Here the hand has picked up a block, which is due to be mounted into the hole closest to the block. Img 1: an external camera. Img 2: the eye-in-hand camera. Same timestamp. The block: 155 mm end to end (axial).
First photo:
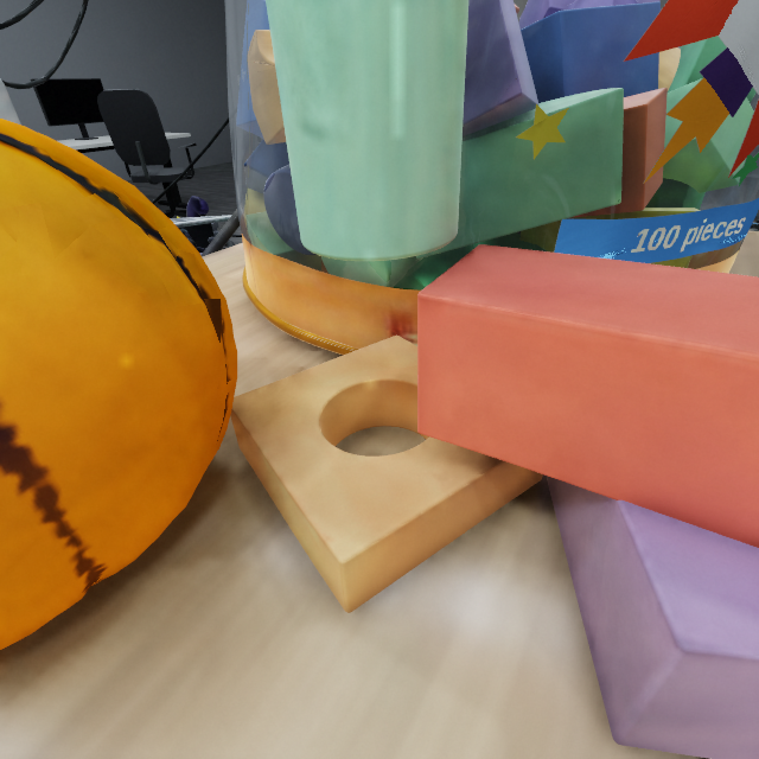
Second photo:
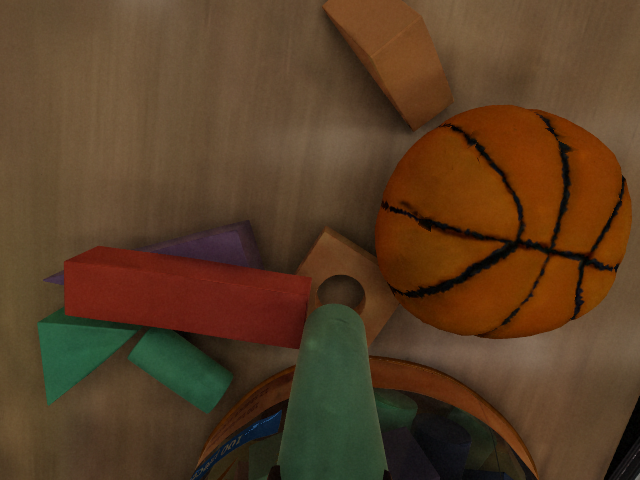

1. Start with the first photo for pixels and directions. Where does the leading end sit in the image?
[379, 236]
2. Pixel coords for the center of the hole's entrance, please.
[380, 413]
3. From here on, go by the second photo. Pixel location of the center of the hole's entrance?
[339, 299]
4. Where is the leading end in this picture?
[334, 331]
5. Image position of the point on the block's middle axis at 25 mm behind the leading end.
[334, 352]
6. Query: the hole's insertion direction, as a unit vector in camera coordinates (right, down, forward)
[0.06, -0.24, 0.97]
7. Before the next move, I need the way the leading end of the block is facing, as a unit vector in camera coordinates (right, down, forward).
[0.04, -0.22, 0.97]
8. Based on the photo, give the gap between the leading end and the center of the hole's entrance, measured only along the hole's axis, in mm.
56.1
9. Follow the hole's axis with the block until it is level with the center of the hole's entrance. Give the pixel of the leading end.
[336, 296]
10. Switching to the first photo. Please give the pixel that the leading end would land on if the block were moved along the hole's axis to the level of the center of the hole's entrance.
[385, 419]
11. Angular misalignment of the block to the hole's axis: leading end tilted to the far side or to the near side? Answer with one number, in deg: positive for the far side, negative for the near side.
1
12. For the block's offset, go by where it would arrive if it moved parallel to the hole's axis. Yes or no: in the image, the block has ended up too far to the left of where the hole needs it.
No
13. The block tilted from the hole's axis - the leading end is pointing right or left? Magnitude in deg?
1 degree right
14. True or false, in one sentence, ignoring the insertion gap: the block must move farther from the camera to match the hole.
True, it must move farther from the camera.
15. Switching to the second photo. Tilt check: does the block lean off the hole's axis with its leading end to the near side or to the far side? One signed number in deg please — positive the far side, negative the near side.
1
